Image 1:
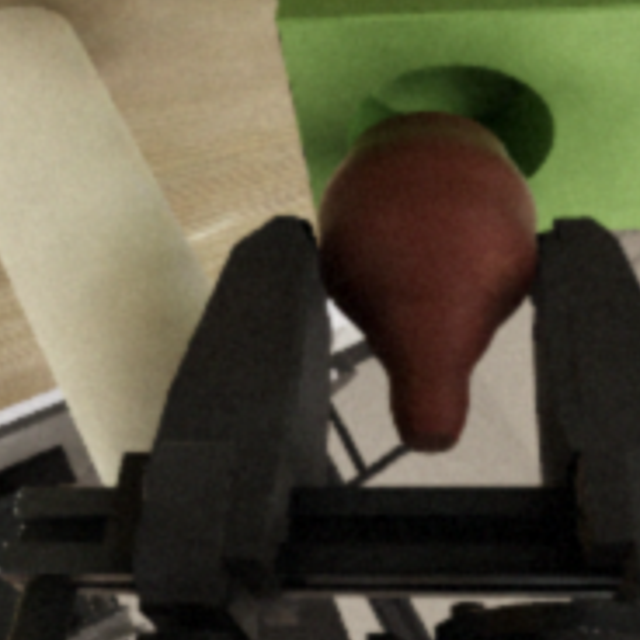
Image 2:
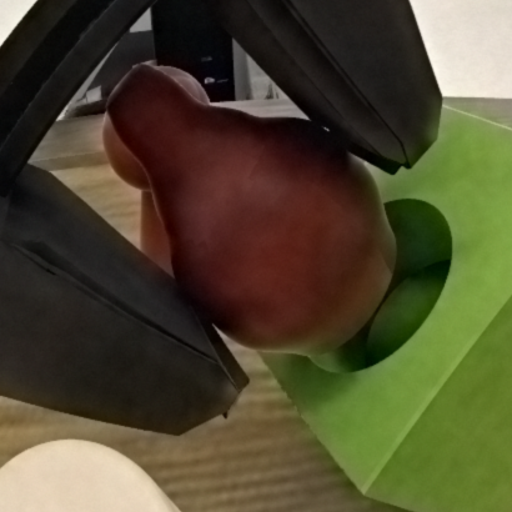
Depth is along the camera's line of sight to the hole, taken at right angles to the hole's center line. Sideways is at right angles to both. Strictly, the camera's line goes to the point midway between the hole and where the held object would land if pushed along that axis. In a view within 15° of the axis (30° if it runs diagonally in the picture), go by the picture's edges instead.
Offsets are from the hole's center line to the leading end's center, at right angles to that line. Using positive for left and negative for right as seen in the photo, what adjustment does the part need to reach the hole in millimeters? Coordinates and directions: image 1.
-4 mm

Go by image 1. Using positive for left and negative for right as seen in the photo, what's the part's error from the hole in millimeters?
+4 mm
